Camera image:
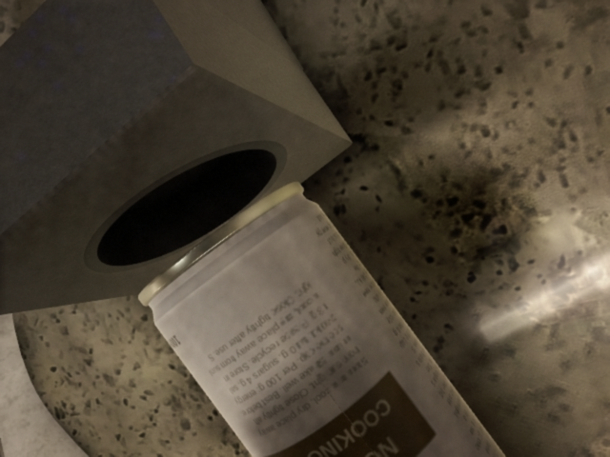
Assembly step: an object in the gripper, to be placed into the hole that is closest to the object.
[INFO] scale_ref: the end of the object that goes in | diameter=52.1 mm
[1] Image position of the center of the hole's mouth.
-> (191, 210)

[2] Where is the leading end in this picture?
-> (219, 238)

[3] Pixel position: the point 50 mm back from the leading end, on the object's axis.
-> (333, 392)

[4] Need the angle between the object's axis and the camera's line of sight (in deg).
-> 85°

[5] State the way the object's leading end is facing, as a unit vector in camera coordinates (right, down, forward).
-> [-0.60, -0.80, 0.01]

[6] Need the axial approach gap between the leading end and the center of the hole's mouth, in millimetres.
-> 11 mm

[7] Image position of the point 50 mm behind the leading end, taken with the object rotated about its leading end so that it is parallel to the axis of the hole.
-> (322, 406)

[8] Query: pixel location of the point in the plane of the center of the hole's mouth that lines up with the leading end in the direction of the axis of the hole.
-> (199, 205)

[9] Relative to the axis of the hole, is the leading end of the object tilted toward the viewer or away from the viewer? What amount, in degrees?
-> Toward, 11°

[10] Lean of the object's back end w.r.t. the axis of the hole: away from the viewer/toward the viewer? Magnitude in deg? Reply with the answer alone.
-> Away, 11°

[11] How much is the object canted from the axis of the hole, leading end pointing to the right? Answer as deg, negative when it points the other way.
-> -5

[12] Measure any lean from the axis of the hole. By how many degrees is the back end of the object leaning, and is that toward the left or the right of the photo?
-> 5°, toward the right.
